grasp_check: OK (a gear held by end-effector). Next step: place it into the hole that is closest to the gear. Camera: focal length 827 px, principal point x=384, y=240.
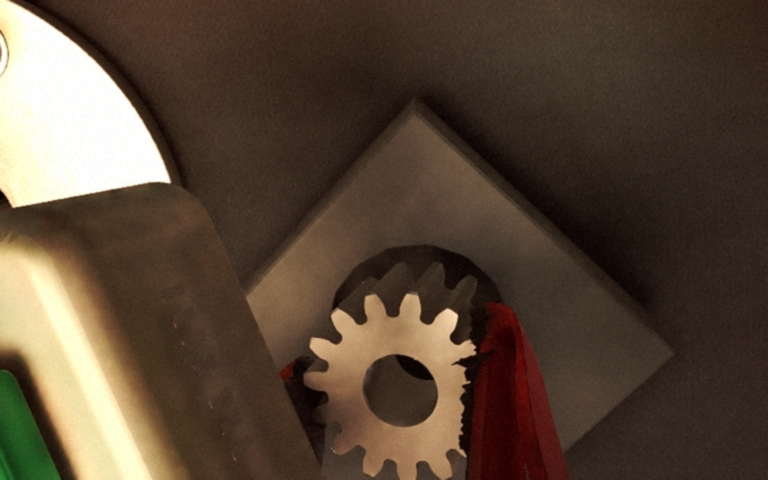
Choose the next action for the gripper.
Swing the gear's rear end 12° right and 3° away from the camera, pivoting on its leading end. Shift the gear 0.20 cm left and 0.10 cm toward the camera. Then push it straight in.
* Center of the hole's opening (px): x=417, y=331
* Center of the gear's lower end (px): x=425, y=348
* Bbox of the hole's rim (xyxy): [327, 244, 507, 412]
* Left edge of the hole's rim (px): x=326, y=330
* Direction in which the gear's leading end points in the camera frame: [0.26, -0.21, 0.94]
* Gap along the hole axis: 0.82 cm
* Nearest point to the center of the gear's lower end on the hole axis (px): x=417, y=344
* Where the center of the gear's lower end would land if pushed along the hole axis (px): x=425, y=335
